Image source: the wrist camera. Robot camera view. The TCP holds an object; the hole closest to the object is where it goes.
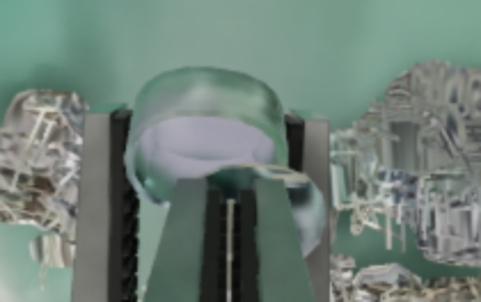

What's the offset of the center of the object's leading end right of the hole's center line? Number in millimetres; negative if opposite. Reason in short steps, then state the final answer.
Leading end at [252, 216], hole at [205, 165]
Gap along the axis ≈ 5.0 mm
Pushed straight in, it lands at [251, 194]
Its miss has a component of 45.3 px right
Scale that way ≈ 5.93 px/mm
Offset = 45.3 / 5.93 = 7.6 mm
Final answer: 7.6
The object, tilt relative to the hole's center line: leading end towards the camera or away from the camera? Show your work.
Leading end at [252, 216]
10 mm back along its center line: [254, 251]
If it were straight, that would be at [254, 262]
The difference has a component of 9.9 px towards the camera
At about 4.26 px/mm, that's 9.9 / 4.26 = 2.3 mm
Its tail end leans asin(2.3 / 10) = 13° that way, so its leading end points away from the camera
Final answer: Away
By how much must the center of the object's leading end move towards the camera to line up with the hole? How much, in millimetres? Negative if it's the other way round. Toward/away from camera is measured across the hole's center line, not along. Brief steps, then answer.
Leading end at [252, 216], hole at [205, 165]
Gap along the axis ≈ 5.0 mm
Pushed straight in, it lands at [251, 194]
Its miss has a component of 29.9 px away from the camera
Scale that way ≈ 4.33 px/mm
Offset = 29.9 / 4.33 = 6.9 mm
Final answer: 6.9
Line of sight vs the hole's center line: 42°
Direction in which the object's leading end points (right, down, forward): [0.02, -0.45, 0.89]
